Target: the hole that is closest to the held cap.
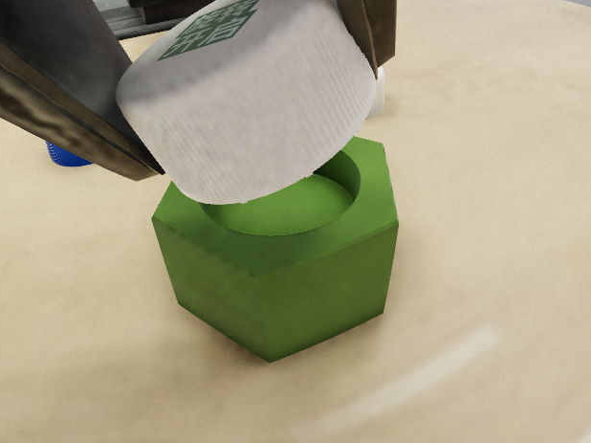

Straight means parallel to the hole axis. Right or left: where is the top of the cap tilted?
left
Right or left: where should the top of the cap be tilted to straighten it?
right
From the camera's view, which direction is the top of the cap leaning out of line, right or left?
Left
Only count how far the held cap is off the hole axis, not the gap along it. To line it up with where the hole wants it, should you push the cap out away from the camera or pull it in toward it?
Push out
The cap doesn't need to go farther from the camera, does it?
Yes, it does.
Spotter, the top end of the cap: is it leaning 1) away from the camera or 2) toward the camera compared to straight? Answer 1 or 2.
2
